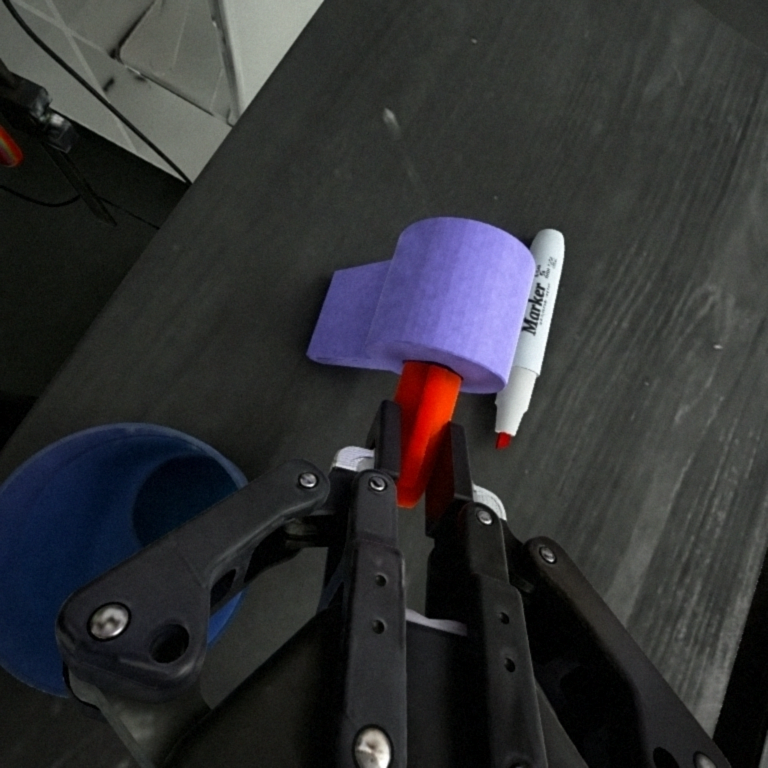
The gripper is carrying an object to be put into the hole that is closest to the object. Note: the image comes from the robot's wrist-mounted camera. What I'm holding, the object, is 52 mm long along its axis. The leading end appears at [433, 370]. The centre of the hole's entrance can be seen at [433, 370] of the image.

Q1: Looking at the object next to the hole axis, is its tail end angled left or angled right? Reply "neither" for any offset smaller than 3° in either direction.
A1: neither
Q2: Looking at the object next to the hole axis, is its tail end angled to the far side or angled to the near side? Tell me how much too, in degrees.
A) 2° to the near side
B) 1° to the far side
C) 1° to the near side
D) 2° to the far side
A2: A
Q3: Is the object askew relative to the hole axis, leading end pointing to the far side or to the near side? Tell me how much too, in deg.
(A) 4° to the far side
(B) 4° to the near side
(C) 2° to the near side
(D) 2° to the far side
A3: D
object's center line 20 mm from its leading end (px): [419, 420]
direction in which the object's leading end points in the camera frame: [0.29, -0.93, 0.22]
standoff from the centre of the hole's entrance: 1 mm
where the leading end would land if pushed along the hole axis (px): [433, 369]
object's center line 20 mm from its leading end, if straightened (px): [419, 420]
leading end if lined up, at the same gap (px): [432, 371]
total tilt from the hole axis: 2°
